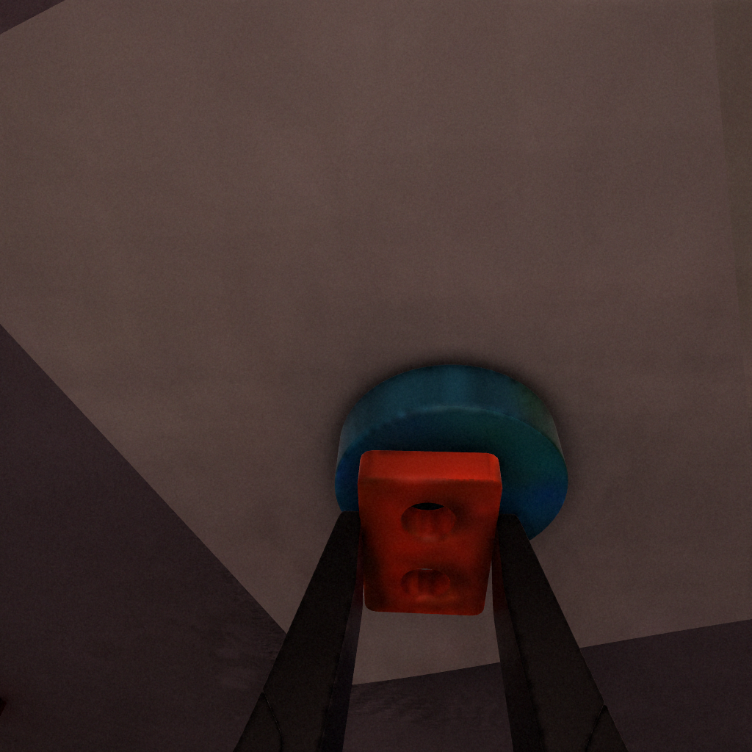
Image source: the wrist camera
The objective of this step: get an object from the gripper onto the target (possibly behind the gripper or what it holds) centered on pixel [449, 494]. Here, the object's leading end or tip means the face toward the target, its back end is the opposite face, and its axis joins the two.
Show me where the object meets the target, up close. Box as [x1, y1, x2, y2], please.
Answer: [180, 240, 630, 690]
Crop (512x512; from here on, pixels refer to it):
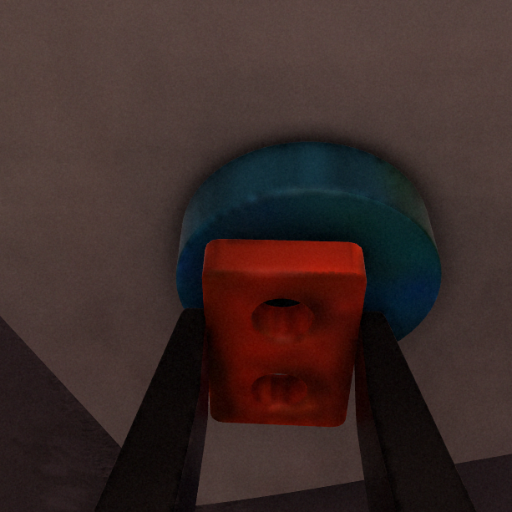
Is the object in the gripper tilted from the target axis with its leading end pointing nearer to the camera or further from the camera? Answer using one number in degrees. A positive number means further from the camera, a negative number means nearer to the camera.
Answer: 0
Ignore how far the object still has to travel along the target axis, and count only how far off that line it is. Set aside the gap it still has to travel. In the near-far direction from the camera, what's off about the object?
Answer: It's too near the camera.
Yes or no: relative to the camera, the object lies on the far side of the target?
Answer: No
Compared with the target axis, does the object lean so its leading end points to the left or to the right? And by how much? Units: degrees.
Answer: 1° right
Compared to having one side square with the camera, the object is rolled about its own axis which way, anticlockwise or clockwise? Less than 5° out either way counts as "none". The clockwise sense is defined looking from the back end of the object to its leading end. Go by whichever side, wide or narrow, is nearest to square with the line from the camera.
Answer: none
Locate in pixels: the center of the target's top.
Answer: [307, 289]
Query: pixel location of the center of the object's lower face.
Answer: [280, 324]
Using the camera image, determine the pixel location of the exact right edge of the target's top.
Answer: [443, 285]
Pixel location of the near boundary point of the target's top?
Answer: [304, 188]
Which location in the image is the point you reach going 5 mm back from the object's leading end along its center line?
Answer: [280, 347]
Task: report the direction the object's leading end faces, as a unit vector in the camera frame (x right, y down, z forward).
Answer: [0.06, -0.62, 0.79]
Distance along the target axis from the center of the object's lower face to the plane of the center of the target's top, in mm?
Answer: 10.8 mm
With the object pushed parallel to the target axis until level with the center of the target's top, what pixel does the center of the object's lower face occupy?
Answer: [279, 279]
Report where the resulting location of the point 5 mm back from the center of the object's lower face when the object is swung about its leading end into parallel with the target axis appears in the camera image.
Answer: [280, 347]
